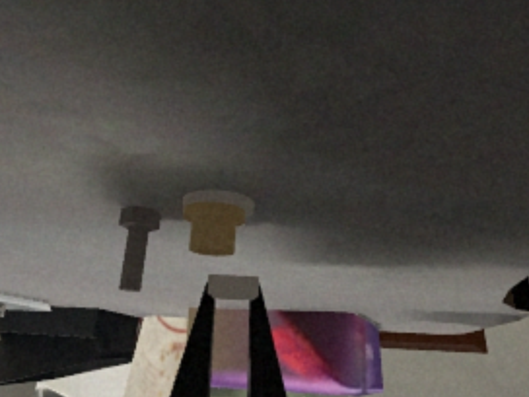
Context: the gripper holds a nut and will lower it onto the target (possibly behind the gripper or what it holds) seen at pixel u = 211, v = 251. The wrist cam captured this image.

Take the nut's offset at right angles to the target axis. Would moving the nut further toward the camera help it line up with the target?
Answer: Yes
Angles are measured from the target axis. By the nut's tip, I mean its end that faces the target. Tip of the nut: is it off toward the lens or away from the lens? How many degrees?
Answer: Toward the lens, 8°
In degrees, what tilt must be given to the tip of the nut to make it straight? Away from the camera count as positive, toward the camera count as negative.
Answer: +8°
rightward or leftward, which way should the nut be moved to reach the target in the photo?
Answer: leftward
